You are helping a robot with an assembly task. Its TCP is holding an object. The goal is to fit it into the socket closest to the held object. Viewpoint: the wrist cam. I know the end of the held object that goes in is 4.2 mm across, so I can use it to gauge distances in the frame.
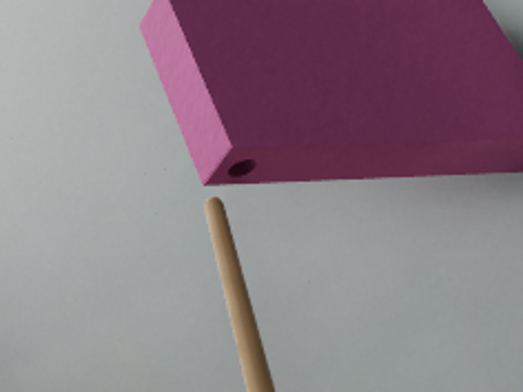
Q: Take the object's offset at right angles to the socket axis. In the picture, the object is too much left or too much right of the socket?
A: Too much left
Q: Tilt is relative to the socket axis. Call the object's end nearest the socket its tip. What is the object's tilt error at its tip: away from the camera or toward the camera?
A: The tip is off by 15.9° away from the camera.
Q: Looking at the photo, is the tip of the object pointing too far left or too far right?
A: It's pointing too far right.
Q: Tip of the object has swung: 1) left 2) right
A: 2
